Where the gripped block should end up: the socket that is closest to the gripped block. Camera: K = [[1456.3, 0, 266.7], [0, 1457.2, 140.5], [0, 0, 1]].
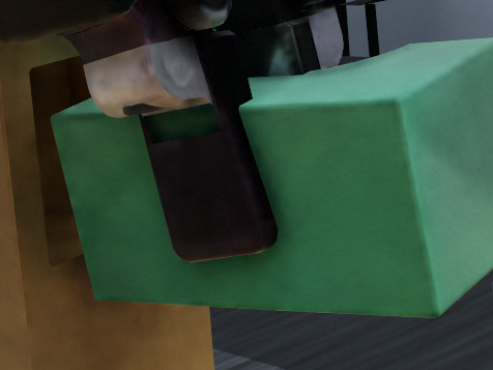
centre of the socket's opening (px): (106, 146)
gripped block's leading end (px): (132, 177)
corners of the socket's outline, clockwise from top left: (28, 68), (158, 34), (174, 214), (49, 268)
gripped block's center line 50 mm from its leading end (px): (347, 175)
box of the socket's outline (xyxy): [28, 34, 174, 268]
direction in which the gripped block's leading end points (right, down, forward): [-0.81, 0.02, 0.59]
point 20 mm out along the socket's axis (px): (186, 153)
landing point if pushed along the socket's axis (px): (105, 174)
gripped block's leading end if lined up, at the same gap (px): (133, 149)
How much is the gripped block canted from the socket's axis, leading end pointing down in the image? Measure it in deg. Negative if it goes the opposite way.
4.9
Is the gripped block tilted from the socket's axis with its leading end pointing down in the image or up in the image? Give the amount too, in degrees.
down, 4.9 deg
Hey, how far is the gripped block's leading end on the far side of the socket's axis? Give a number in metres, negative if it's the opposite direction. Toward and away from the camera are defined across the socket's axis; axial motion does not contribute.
0.0007
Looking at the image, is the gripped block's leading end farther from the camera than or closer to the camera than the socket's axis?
farther
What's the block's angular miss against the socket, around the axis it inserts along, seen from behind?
5.5 degrees counterclockwise
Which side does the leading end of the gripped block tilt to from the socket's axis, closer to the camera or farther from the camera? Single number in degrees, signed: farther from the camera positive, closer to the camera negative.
2.6
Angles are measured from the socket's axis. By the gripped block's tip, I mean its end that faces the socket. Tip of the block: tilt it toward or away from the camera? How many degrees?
Toward, 2.6°
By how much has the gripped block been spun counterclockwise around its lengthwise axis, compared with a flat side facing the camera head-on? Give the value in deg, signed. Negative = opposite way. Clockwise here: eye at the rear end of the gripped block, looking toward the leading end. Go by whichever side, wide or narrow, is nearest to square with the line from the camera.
18.9
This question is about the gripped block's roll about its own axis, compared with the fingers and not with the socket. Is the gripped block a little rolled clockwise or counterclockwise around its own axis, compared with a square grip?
counterclockwise
